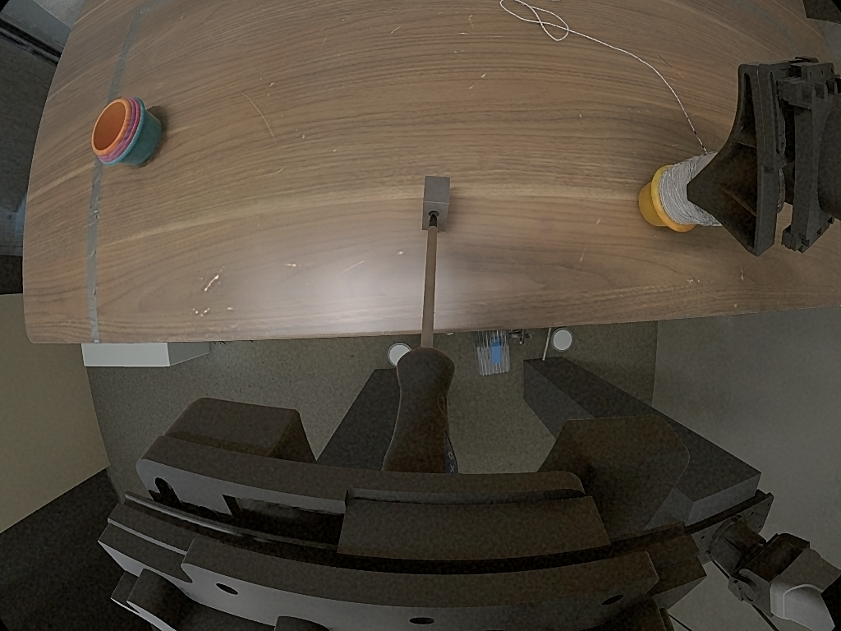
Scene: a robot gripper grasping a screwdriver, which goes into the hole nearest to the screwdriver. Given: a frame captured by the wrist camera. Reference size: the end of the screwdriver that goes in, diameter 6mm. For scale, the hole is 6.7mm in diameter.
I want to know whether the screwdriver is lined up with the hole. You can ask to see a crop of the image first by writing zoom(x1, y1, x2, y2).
zoom(380, 170, 480, 270)
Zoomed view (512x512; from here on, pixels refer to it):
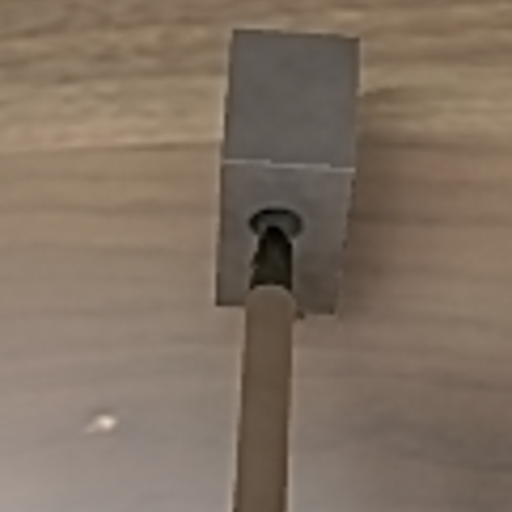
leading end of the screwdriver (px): (273, 228)
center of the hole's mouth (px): (275, 224)
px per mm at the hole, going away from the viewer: 4.7
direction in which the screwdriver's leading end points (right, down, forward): [0.06, -0.85, 0.53]
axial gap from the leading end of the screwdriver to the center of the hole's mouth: 0 mm
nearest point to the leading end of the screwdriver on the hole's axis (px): (275, 225)
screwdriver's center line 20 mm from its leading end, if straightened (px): (266, 352)
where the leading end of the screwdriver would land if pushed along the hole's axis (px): (273, 226)
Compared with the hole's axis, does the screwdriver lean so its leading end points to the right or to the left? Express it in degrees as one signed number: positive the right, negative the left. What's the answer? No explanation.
0
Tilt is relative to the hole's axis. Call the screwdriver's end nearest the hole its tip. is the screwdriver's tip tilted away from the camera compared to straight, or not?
yes
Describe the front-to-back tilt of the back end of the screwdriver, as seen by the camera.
Leaning toward the camera
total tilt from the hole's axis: 10°
